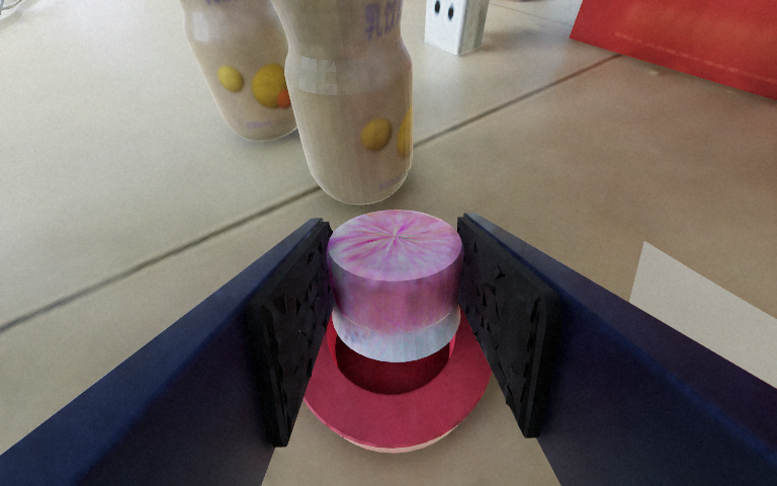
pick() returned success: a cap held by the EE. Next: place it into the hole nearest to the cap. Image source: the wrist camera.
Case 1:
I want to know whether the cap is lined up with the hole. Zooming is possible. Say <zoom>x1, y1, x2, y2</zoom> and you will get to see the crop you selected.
<zoom>240, 130, 540, 430</zoom>
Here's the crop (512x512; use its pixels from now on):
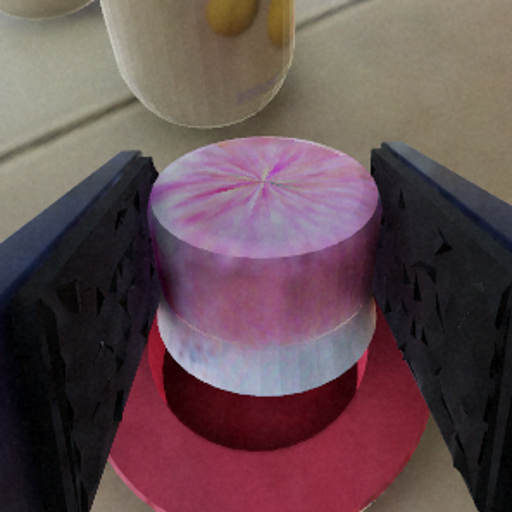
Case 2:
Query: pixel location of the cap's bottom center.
(266, 301)
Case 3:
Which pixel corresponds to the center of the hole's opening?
(257, 331)
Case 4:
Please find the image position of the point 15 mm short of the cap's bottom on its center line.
(265, 235)
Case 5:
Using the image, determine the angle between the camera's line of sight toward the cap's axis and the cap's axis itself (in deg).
45
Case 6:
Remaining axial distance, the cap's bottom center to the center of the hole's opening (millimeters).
8.6 mm
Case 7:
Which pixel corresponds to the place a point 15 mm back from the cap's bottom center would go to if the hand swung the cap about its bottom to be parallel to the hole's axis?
(264, 258)
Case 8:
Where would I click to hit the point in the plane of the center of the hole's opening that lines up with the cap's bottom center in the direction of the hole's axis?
(267, 322)
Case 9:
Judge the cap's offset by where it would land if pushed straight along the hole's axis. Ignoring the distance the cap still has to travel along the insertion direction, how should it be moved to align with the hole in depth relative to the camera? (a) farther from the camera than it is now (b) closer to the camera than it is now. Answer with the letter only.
b
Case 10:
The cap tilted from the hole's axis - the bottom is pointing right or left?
Left
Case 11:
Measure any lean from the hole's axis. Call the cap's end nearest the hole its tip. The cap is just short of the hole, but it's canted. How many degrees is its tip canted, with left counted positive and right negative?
+2°
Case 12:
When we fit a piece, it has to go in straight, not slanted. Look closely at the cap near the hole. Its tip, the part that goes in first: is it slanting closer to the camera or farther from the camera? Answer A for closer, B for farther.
A
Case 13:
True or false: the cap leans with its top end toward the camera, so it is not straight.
False
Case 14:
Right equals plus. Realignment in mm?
-2.0 mm
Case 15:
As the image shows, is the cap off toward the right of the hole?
Yes
